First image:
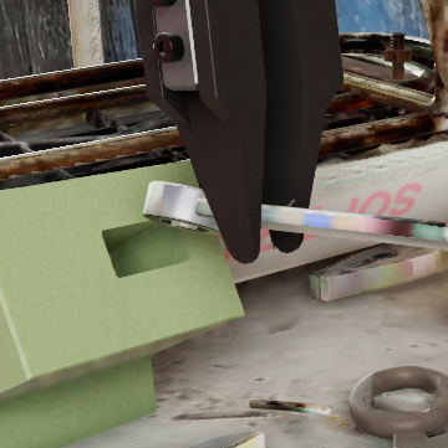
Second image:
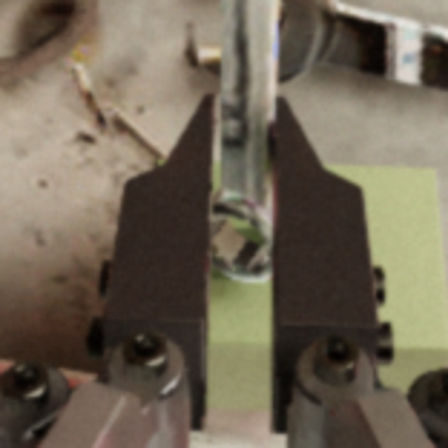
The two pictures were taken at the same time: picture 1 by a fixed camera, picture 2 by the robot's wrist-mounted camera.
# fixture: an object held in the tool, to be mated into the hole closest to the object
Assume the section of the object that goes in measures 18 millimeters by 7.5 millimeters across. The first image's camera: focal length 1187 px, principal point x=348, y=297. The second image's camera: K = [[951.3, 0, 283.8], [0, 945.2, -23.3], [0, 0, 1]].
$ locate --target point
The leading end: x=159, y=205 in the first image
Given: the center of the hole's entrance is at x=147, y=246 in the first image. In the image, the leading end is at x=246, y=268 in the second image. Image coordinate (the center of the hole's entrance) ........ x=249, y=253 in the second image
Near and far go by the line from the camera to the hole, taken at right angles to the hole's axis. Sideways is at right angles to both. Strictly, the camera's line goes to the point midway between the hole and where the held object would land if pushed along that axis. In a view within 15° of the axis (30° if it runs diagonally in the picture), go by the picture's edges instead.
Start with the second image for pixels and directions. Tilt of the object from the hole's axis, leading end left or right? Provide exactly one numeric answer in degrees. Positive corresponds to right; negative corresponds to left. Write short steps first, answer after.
Leading end at x=246, y=268
50 mm back along its center line: x=244, y=37
If it were straight, that would be at x=245, y=127
The difference has a component of 1.6 px left
At about 6.37 px/mm, that's 1.6 / 6.37 = 0.3 mm
Its rear end leans asin(0.3 / 50) = 0° that way
Final answer: 0
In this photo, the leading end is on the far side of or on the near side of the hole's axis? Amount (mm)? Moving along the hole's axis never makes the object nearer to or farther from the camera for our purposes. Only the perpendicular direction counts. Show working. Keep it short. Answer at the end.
The second image: leading end at x=246, y=268, hole at x=249, y=253
The first image: leading end at x=159, y=205, hole at x=147, y=246
Let g be the gap along the axis, d the offset away from the second image's camera, and s the offset to the right in the second image
s ≈ -0.6 mm
In the second image it looks -2.7 mm out along the axis: 0.42 g + 0.91 d = -2.7
In the first image it looks 6.5 mm out along the axis: 0.63 g - 0.13 d - 0.77 s = 6.5
Solving: g = 8.2 mm, d = -6.7 mm
Final answer: near side, 6.7 mm
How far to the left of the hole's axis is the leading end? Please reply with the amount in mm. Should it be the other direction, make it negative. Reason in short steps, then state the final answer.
Leading end at x=246, y=268, hole at x=249, y=253
Gap along the axis ≈ 8.1 mm
Pushed straight in, it lands at x=246, y=285
Its miss has a component of 3.3 px left
Scale that way ≈ 5.07 px/mm
Offset = 3.3 / 5.07 = 0.7 mm
Final answer: +0.7
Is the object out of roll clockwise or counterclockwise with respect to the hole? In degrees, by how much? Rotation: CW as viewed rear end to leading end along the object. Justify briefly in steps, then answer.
Across its leading end, its midline runs from x=222, y=261 to x=269, y=275
Matched to the hole, that would run from x=219, y=267 to x=272, y=268
So it's rolled about 22° clockwise
Final answer: clockwise, 22°
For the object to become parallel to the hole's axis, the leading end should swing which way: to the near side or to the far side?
far side
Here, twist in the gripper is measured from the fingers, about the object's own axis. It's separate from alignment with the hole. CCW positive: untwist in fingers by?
+24°
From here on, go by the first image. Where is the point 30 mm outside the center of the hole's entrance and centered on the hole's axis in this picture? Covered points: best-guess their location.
x=229, y=202
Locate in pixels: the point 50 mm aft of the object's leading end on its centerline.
x=333, y=225
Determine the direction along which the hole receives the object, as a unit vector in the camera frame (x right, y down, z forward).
[-0.67, 0.27, 0.69]
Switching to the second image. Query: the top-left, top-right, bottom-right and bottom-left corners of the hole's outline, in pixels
x=197, y=226, x=303, y=229, x=303, y=281, x=193, y=278
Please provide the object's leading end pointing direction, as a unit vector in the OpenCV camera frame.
[-0.01, 0.90, 0.43]
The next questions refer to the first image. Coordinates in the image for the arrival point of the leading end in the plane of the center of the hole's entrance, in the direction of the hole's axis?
x=138, y=217
